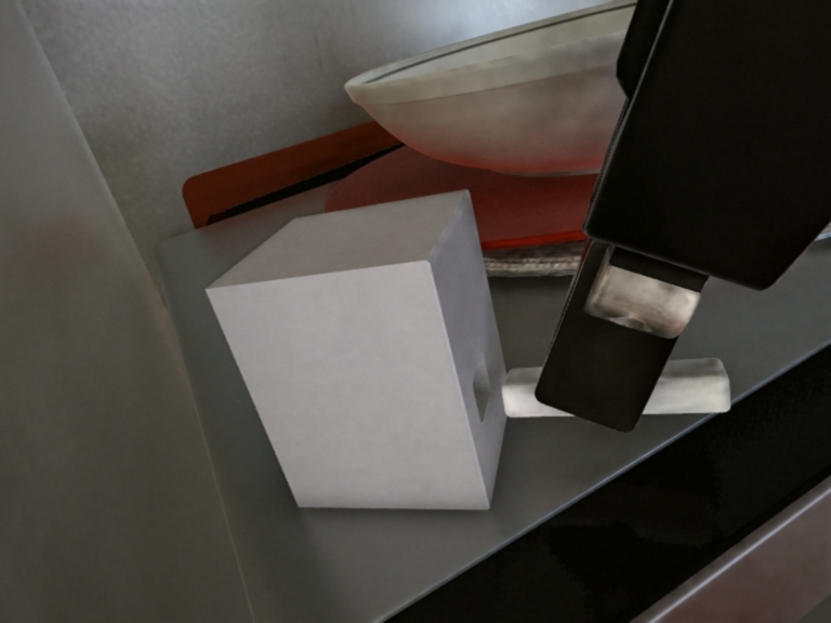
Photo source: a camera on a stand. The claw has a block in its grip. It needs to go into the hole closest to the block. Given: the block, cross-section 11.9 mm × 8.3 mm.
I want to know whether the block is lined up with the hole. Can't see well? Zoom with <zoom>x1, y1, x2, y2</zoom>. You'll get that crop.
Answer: <zoom>350, 250, 680, 580</zoom>
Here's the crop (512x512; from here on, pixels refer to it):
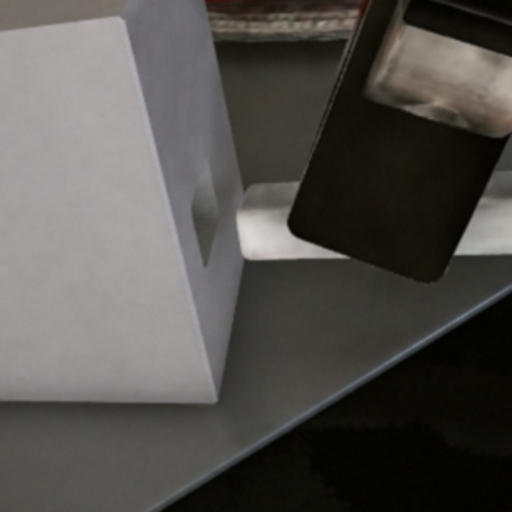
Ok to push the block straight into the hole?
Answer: Not yet. Twist the block 10° counterclockwise, as seen from its rear end. Move the block 1.9 mm up in the image and 3.5 mm closer to the camera. Then push it straight in.
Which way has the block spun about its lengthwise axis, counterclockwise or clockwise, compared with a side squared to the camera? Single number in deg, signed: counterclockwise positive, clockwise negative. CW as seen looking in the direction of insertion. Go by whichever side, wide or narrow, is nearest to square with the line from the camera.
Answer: 25
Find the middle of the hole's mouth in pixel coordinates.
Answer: (205, 211)
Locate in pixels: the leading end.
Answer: (243, 221)
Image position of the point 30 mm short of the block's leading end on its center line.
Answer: (448, 213)
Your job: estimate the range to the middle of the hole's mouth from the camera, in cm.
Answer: 14.3 cm
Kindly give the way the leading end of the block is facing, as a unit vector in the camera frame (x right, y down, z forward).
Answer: [-0.93, 0.09, 0.35]
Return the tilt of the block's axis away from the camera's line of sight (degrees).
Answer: 78°
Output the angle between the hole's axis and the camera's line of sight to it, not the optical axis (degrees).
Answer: 77°
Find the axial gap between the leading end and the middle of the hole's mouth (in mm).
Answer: 5.1 mm
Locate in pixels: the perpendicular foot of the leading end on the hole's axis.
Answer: (238, 209)
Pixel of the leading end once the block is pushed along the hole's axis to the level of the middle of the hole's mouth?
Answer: (211, 223)
